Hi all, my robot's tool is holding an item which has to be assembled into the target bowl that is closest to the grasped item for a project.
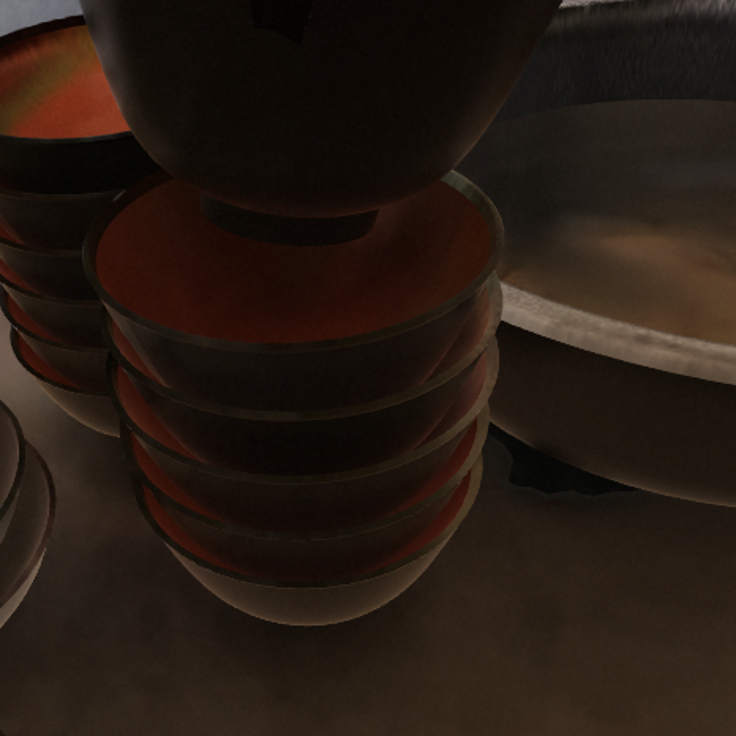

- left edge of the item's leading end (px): (200, 206)
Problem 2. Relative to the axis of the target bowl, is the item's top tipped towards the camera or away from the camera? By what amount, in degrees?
8° away
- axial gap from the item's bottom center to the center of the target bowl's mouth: 7.5 mm
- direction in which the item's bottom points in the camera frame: [-0.06, 0.84, 0.54]
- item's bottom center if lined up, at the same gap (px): (288, 203)
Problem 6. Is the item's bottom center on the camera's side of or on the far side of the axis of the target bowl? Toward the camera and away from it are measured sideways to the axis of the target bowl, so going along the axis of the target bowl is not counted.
camera's side
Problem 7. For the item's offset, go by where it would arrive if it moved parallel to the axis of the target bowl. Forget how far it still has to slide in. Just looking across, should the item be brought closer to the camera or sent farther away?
farther away
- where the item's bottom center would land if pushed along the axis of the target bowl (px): (288, 236)
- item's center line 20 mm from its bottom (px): (294, 142)
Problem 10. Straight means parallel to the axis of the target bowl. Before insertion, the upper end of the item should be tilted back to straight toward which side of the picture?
Left
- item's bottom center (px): (287, 213)
